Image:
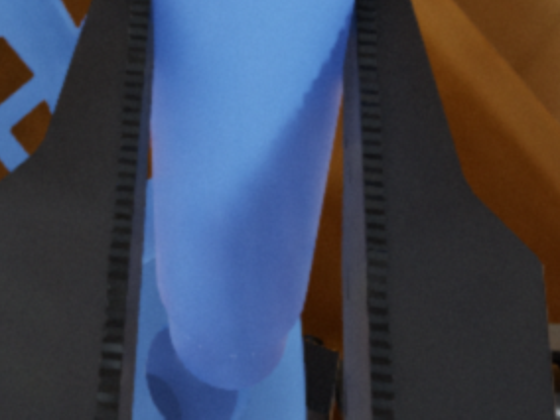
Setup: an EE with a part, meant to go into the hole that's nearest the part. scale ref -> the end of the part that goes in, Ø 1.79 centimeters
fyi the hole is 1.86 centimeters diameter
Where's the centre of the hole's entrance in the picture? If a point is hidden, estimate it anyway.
(199, 372)
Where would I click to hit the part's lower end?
(227, 326)
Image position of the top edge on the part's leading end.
(222, 264)
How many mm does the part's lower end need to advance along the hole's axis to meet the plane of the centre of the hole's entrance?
Hard to tell when looking along the axis: probably 27 to 53 mm. A side view would help.
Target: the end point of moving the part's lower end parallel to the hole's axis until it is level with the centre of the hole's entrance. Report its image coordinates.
(191, 358)
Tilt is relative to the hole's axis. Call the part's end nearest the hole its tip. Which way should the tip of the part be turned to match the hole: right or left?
Left
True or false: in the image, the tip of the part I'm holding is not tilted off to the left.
True
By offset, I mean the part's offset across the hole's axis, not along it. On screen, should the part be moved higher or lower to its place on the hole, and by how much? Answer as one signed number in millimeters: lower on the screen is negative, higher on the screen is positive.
-2.2 mm
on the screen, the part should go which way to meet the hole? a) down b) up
a
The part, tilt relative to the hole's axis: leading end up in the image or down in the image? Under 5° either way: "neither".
Down
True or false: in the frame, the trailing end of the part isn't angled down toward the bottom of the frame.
True
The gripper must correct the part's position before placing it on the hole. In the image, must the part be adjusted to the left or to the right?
To the right
